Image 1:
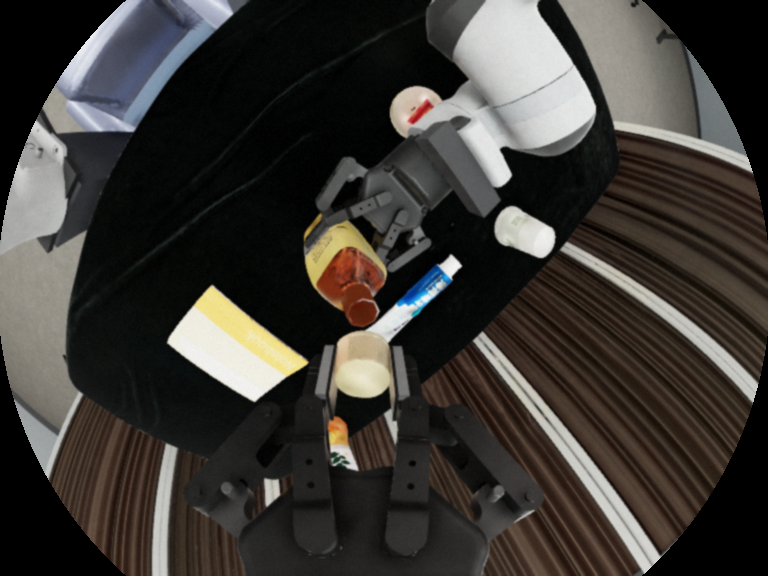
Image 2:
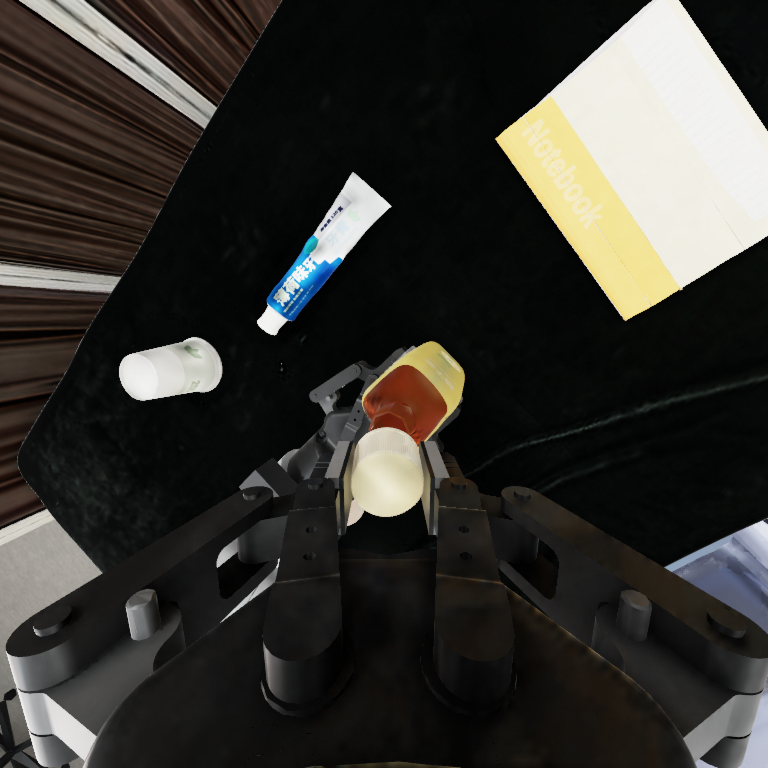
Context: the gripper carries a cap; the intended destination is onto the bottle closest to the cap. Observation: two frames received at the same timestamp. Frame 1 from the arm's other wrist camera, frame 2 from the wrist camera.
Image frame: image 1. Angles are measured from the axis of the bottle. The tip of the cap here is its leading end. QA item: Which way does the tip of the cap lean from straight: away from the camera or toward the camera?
The tip leans 6° away from the camera.
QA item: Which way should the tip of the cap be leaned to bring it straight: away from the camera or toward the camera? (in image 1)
The tip should be leaned 6° toward the camera.
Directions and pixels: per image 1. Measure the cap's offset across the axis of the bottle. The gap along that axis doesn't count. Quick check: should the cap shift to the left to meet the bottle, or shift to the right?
It should shift to the right.
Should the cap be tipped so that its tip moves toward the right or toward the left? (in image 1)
Its tip should move toward the left.
